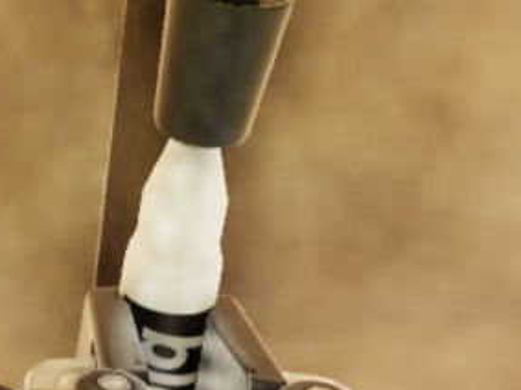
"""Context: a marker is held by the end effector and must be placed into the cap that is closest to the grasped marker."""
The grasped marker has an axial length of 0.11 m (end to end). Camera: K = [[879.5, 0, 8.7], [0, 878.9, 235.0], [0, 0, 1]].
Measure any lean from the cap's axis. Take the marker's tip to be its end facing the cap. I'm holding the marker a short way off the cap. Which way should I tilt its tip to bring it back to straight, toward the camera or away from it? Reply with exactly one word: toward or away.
toward

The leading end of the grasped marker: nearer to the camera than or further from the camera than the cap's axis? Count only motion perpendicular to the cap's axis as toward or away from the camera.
Further

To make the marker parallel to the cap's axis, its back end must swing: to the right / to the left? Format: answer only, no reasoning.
Left
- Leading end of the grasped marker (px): [195, 140]
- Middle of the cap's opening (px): [200, 124]
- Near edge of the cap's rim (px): [196, 144]
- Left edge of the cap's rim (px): [155, 115]
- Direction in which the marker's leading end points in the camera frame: [0.08, -0.90, -0.44]
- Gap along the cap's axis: 4.2 mm
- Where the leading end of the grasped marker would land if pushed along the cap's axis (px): [200, 118]
